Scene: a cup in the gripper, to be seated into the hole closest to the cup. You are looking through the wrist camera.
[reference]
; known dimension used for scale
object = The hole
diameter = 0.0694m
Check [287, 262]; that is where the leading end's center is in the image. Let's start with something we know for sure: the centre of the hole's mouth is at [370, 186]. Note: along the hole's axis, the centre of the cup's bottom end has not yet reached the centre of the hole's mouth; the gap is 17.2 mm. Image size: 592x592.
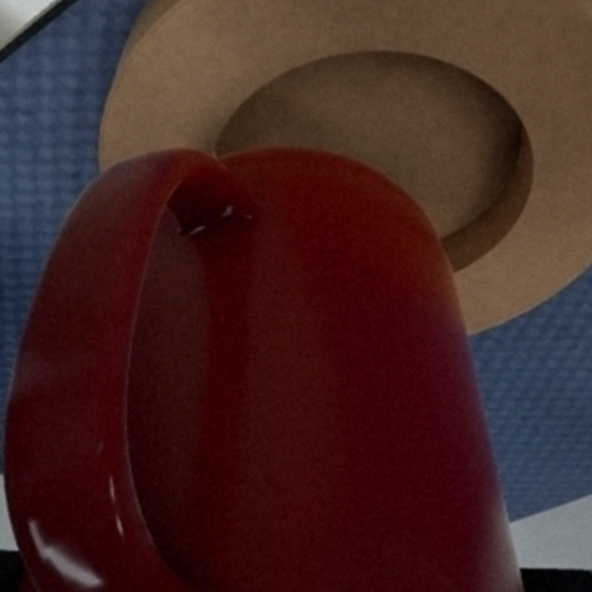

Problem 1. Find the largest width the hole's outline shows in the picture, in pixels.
325

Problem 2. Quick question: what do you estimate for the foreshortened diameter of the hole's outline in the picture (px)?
240

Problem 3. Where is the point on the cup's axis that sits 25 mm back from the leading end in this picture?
[283, 363]

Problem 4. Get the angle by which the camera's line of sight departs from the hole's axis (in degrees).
42

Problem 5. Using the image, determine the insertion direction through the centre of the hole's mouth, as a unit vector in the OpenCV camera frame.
[0.02, -0.61, 0.79]

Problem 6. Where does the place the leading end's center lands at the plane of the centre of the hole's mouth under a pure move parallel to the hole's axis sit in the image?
[288, 203]

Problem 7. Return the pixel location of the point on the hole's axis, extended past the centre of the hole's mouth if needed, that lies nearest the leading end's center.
[374, 244]

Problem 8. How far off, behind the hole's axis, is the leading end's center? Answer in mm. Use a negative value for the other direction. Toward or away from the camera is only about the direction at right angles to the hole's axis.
4.7

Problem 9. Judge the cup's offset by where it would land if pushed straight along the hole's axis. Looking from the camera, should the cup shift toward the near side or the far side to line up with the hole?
Near side

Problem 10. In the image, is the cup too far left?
Yes

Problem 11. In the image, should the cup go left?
No

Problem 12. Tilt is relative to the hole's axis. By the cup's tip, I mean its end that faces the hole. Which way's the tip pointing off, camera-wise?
Away from the camera.

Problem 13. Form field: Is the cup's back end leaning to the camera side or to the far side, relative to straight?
The back end leans 2° to the camera side.
